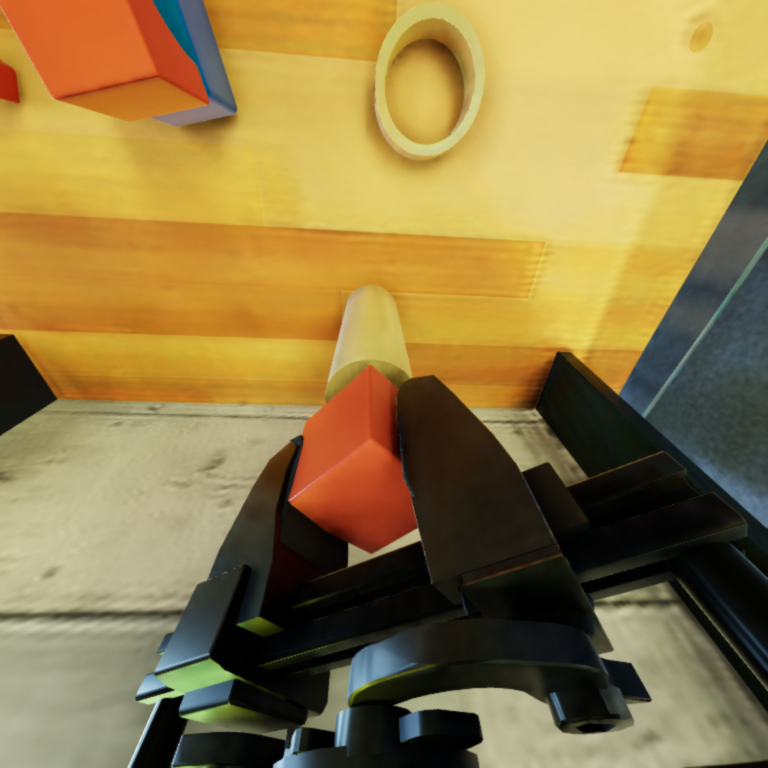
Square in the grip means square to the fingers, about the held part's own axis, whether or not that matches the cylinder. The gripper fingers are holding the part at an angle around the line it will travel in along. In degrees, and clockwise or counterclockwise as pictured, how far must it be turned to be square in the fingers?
12.5 degrees, clockwise

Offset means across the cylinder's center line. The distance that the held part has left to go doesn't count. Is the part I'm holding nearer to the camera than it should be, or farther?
It's farther than it should be.
